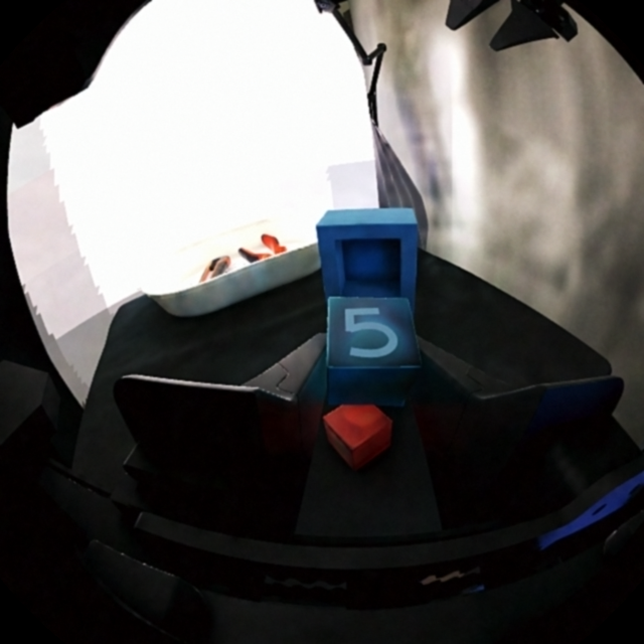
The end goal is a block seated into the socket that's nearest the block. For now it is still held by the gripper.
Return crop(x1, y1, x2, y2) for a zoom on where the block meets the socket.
crop(240, 180, 460, 400)
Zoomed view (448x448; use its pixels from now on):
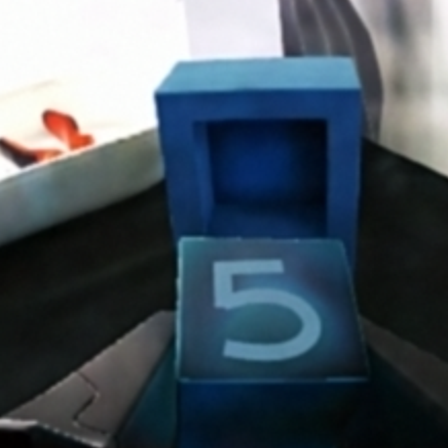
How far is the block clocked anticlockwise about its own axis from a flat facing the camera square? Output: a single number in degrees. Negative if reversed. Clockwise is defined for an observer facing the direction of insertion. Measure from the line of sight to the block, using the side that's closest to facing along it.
-9
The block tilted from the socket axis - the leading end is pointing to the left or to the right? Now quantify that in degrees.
11° left
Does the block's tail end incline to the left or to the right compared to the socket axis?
Right
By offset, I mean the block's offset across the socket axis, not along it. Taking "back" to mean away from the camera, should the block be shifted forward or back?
forward
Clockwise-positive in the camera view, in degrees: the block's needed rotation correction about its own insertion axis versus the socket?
-8°
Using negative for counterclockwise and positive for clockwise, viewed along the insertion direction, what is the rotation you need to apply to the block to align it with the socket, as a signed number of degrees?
-8°
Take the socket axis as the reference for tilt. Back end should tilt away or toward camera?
toward
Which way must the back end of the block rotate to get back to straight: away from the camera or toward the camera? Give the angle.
Toward the camera, 13°
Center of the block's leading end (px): (254, 289)
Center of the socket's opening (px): (263, 180)
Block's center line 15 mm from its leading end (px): (259, 352)
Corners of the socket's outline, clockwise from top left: (191, 120), (329, 118), (328, 237), (204, 236)
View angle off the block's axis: 51°
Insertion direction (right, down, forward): [0.21, -0.59, 0.78]
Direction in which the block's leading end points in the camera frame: [0.03, -0.77, 0.63]
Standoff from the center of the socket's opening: 36 mm
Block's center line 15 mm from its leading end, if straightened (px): (247, 338)
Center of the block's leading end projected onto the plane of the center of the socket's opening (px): (267, 204)
